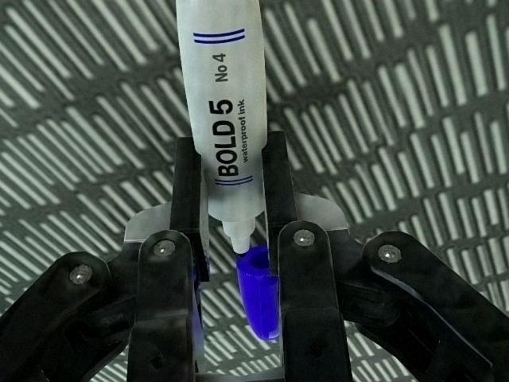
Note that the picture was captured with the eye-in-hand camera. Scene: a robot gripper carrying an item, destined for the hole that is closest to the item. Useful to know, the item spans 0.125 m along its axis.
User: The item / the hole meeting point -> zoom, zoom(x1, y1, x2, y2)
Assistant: zoom(160, 180, 300, 320)
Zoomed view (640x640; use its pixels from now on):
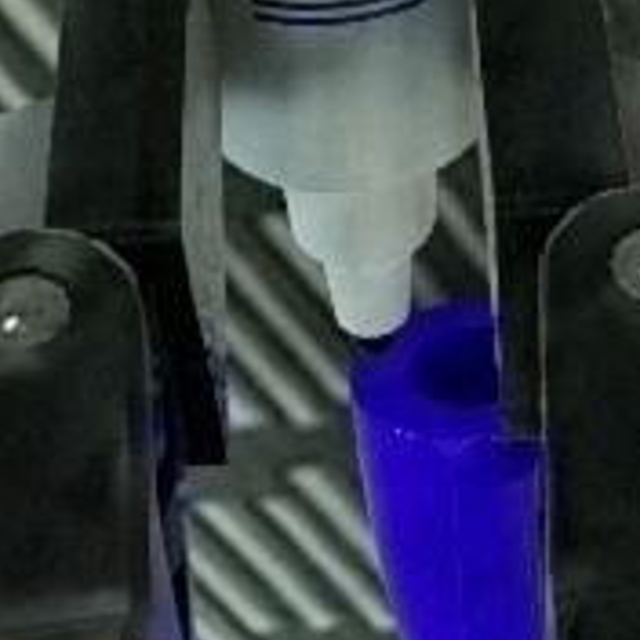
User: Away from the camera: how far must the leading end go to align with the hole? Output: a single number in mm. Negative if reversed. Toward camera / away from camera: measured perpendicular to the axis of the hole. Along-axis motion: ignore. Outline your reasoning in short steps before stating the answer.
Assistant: Leading end at [377, 356], hole at [478, 367]
Gap along the axis ≈ 3.9 mm
Pushed straight in, it lands at [380, 385]
Its miss has a component of 9.4 px toward the camera
Scale that way ≈ 8.83 px/mm
Offset = 9.4 / 8.83 = 1.1 mm
Final answer: 1.1
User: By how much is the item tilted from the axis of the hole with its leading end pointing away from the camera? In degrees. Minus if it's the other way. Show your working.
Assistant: Leading end at [377, 356]
30 mm back along its center line: [357, 169]
If it were straight, that would be at [347, 98]
The difference has a component of 63.2 px toward the camera
At about 9.03 px/mm, that's 63.2 / 9.03 = 7.0 mm
Its tail end leans asin(7.0 / 30) = 13° that way, so its leading end points away from the camera
Final answer: 13
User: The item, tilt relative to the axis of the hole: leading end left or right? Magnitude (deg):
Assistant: Left, 1°
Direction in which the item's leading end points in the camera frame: [0.03, 0.57, 0.82]
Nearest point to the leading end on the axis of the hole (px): [476, 337]
